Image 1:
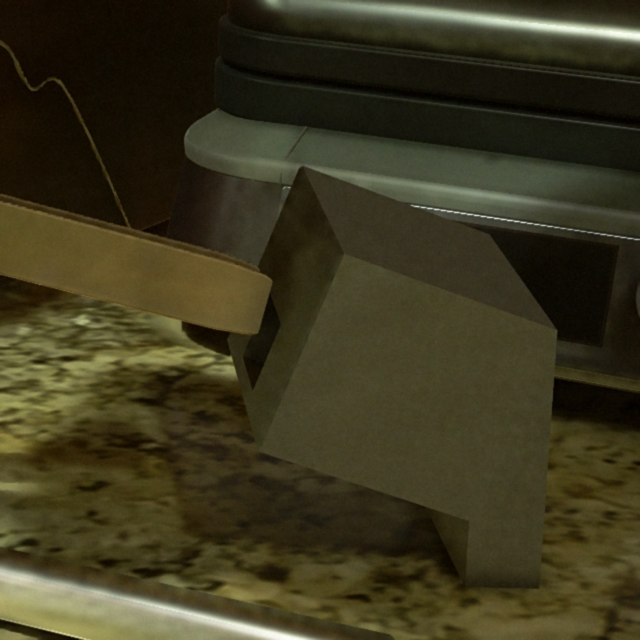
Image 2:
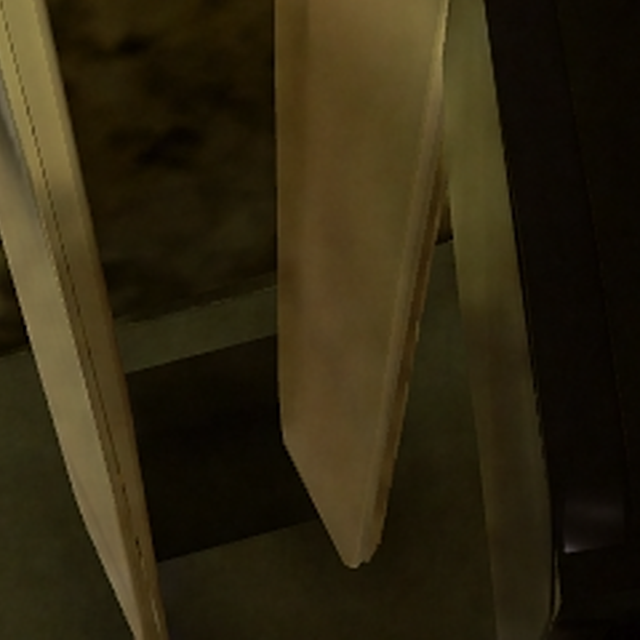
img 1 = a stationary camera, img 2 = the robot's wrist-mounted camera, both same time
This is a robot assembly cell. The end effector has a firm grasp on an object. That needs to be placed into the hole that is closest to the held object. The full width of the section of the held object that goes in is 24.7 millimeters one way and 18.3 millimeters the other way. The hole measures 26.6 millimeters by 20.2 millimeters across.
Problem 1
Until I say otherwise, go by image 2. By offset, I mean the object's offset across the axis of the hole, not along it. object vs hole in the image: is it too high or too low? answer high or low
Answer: low

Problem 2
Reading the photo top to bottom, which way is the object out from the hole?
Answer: Toward the bottom

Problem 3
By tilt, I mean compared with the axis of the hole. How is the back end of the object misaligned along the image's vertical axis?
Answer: Tilted up

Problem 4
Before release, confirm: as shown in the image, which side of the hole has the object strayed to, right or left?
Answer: Right

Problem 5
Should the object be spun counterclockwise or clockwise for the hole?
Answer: Clockwise
